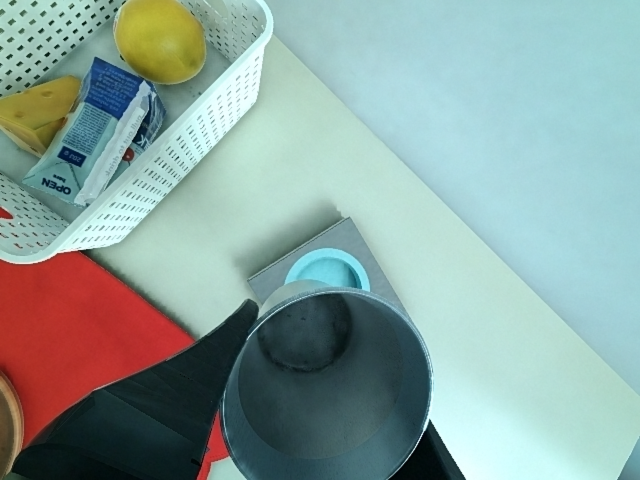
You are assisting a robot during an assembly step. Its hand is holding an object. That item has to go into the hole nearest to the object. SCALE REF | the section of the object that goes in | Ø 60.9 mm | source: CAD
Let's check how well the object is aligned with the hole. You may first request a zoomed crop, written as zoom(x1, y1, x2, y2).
zoom(160, 210, 430, 480)
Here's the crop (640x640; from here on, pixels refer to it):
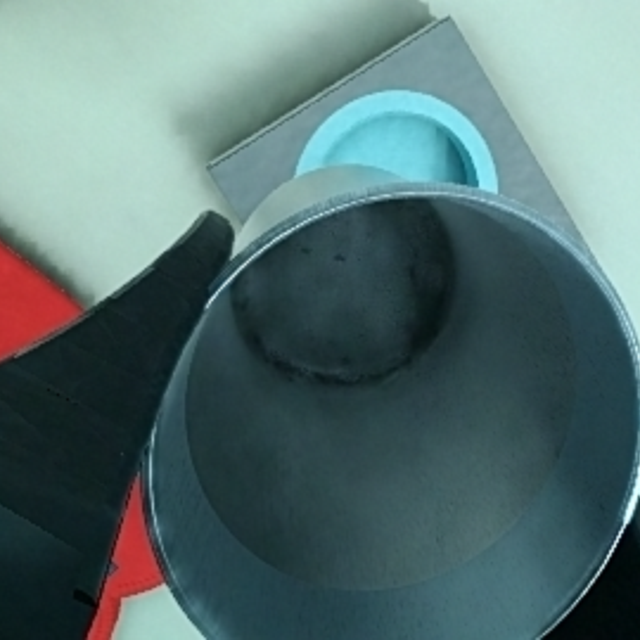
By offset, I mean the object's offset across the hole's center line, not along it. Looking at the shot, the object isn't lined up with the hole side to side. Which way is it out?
Left
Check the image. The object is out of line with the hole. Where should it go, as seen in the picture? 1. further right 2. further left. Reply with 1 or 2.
1
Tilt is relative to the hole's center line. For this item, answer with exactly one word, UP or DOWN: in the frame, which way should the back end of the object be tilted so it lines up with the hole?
UP
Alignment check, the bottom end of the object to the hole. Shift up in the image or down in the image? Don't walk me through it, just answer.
Up
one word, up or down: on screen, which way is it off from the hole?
down
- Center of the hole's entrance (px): (398, 196)
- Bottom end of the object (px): (344, 275)
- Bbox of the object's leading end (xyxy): [233, 166, 448, 383]
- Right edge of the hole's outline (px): (479, 193)
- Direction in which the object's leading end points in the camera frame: [-0.18, -0.02, 0.98]
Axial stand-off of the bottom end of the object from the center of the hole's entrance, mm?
Can't tell exactly at this size: about 58 to 86 mm. A closer look would settle it.
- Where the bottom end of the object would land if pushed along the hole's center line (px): (312, 221)
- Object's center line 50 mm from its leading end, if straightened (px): (385, 345)
